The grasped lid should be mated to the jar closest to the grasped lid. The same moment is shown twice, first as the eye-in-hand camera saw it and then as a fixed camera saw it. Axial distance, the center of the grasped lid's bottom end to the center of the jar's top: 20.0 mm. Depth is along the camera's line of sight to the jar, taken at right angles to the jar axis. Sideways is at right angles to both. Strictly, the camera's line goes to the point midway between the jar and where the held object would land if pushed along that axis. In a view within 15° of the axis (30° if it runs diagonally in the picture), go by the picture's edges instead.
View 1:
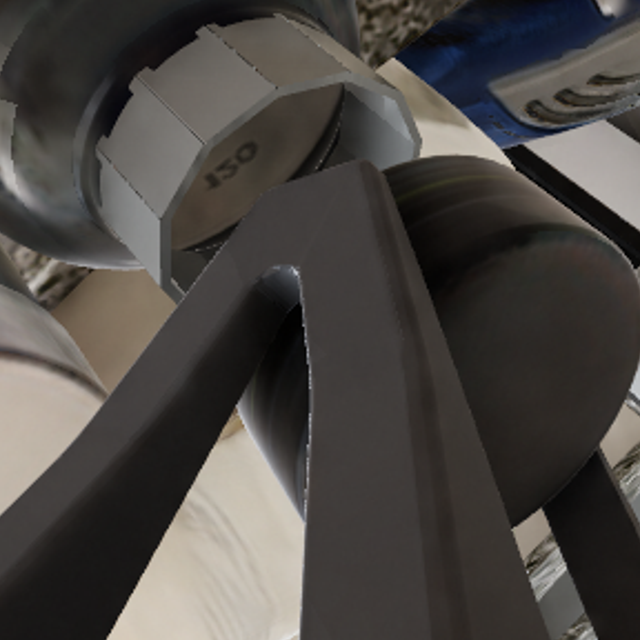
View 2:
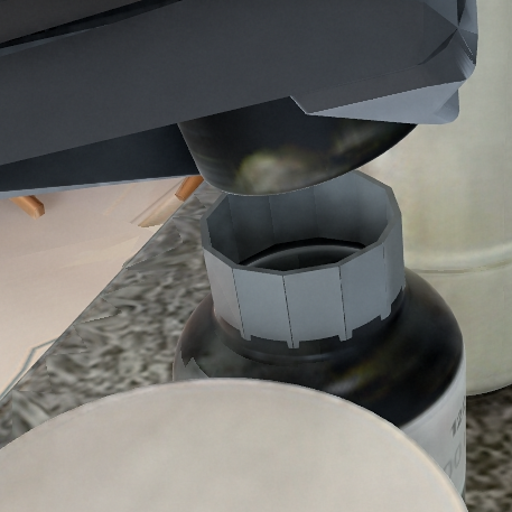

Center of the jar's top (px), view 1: [301, 208]
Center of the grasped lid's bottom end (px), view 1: [405, 317]
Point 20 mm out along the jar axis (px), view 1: [391, 296]
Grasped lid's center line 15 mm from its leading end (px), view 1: [467, 386]
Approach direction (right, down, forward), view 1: [-0.66, -0.52, 0.53]
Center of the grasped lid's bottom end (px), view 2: [316, 126]
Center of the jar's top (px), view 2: [298, 216]
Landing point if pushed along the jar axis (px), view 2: [326, 219]
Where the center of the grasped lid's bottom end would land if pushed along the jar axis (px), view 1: [317, 230]
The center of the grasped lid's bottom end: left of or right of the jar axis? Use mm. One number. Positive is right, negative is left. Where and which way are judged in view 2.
5.4
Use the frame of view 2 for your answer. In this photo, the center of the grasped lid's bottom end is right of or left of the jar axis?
Right
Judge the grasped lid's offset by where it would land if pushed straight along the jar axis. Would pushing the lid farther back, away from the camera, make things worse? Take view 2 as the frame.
No
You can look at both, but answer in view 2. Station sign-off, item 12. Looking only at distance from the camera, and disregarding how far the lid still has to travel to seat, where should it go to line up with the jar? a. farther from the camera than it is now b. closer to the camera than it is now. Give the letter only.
a
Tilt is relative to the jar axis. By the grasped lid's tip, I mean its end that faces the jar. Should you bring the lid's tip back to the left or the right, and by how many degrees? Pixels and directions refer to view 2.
The left, 13.0°
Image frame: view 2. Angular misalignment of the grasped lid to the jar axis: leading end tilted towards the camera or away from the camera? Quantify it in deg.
1.5° towards
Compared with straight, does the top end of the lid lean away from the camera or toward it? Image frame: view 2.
away
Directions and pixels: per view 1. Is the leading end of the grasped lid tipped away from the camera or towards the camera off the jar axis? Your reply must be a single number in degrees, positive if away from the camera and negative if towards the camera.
12.8
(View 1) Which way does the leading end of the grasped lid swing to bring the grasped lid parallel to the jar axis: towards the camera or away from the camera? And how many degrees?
12.8° towards
